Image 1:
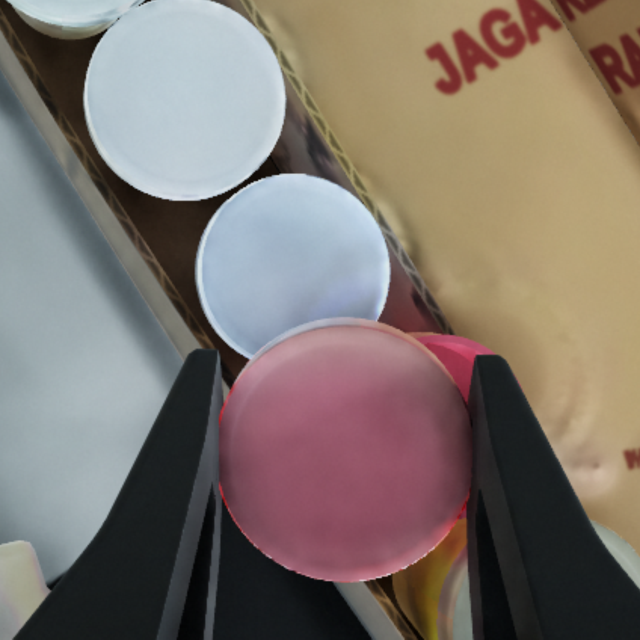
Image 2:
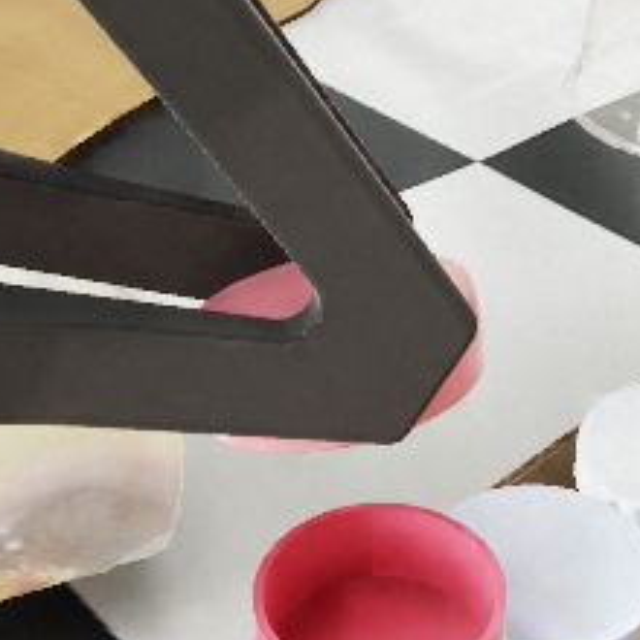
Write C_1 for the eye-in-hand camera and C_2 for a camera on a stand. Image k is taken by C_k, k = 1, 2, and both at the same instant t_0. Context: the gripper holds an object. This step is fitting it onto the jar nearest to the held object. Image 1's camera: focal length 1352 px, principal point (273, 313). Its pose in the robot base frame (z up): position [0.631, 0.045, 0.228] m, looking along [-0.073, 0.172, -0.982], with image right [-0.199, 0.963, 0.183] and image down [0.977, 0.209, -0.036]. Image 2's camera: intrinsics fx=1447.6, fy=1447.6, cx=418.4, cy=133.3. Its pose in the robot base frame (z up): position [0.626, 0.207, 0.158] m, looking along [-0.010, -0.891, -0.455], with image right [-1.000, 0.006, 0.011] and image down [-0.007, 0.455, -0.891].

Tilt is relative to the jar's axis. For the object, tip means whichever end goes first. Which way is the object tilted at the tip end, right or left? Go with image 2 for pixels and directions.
Right
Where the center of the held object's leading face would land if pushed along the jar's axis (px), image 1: (321, 435)
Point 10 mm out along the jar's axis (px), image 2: (380, 509)
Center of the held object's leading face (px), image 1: (344, 441)
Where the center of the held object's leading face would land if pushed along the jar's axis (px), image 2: (344, 479)
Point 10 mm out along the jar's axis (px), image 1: (466, 431)
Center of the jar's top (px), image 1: (441, 427)
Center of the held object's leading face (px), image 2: (342, 381)
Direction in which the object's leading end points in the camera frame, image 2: [0.16, 0.95, 0.27]
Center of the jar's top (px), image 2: (380, 588)
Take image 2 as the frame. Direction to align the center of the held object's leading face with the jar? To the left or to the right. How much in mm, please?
3.6 mm right
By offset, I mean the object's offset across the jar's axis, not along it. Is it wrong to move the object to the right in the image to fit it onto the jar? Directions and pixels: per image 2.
No
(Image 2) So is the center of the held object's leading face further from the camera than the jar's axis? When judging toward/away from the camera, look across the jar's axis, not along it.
Yes
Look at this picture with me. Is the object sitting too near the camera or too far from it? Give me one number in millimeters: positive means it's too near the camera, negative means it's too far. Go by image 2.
-16.1 mm
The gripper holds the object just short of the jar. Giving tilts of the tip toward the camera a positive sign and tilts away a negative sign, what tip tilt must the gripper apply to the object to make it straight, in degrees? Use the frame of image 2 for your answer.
-11.9°
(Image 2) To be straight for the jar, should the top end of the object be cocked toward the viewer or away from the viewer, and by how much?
Toward the viewer, 11.9°
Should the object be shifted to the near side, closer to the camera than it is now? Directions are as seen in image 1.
No
